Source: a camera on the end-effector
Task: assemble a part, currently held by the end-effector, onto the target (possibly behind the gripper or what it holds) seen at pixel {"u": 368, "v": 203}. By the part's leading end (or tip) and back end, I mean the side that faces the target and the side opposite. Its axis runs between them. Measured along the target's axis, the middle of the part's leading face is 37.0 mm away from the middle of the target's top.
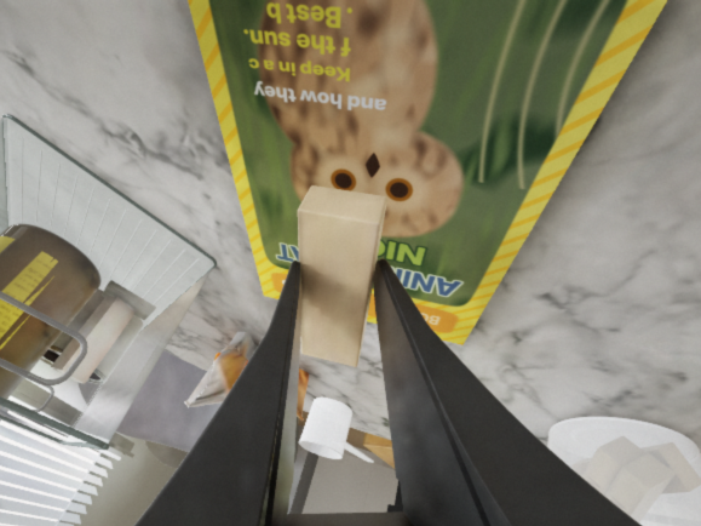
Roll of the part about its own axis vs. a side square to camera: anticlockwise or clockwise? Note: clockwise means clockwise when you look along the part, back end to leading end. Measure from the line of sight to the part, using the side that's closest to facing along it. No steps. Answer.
Anticlockwise

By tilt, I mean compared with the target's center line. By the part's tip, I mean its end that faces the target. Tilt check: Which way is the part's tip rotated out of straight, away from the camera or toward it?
The tip is rotated 9° away from the camera.

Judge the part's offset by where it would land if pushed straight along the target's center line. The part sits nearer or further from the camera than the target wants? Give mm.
Further, 5.8 mm.

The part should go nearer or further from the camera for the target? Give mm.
Nearer, 5.8 mm.
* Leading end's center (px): x=341, y=275
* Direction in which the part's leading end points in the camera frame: [0.27, -0.68, 0.68]
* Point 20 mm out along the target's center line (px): x=357, y=235
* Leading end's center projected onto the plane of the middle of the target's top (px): x=364, y=212
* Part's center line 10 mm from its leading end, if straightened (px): x=334, y=295
